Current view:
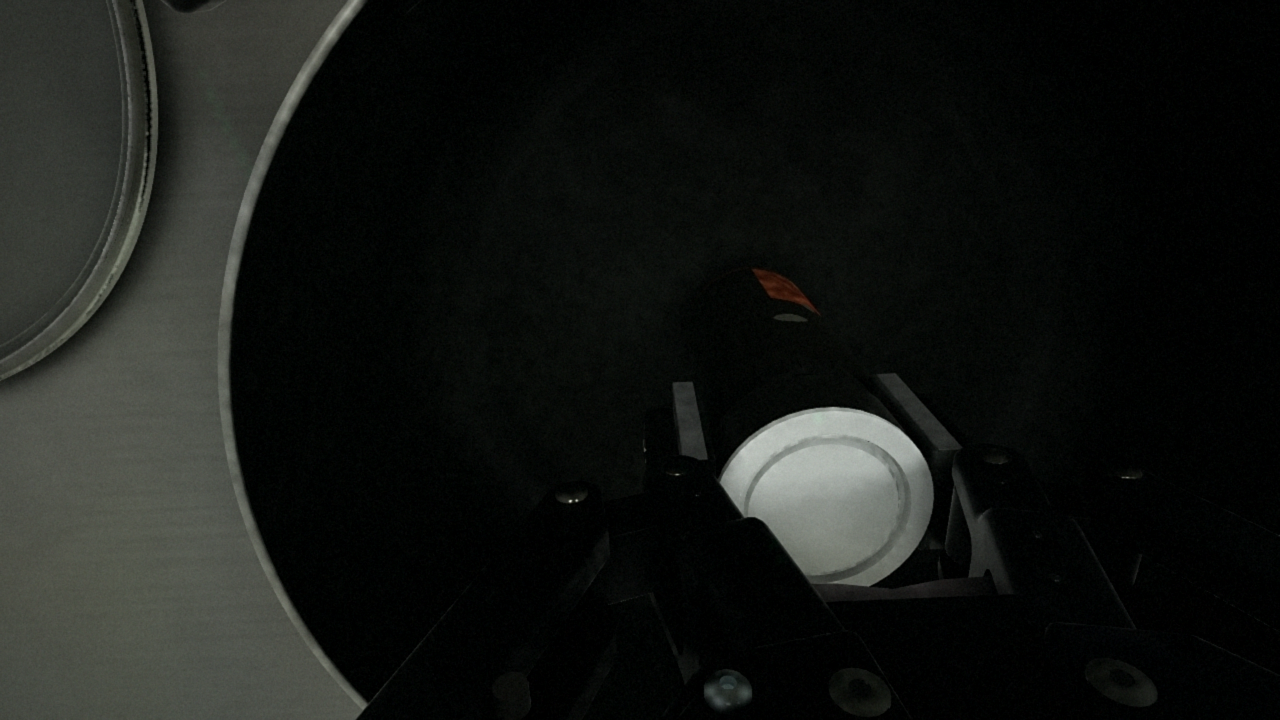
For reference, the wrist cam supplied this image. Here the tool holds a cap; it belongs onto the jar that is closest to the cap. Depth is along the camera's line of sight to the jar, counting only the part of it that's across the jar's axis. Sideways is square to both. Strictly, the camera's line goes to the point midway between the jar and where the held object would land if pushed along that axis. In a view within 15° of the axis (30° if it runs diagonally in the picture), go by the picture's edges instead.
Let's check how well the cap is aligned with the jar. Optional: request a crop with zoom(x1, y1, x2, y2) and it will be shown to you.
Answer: zoom(650, 290, 960, 600)
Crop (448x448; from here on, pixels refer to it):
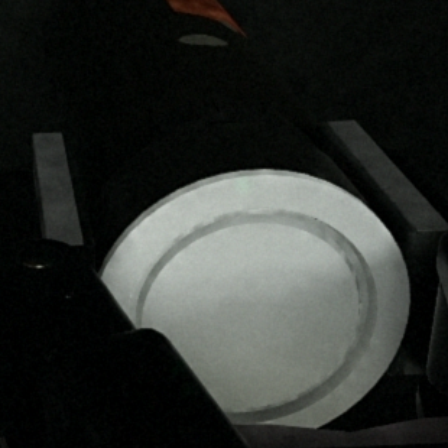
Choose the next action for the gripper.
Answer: Shift the cap 2.9 mm to the right and 3.3 mm away from the viewer. Then guide it straight on.
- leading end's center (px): (219, 254)
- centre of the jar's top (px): (222, 215)
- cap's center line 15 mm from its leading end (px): (246, 312)
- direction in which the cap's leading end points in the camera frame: [-0.02, -0.36, 0.93]
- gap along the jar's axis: 14.8 mm
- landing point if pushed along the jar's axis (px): (197, 206)
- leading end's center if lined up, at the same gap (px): (246, 263)
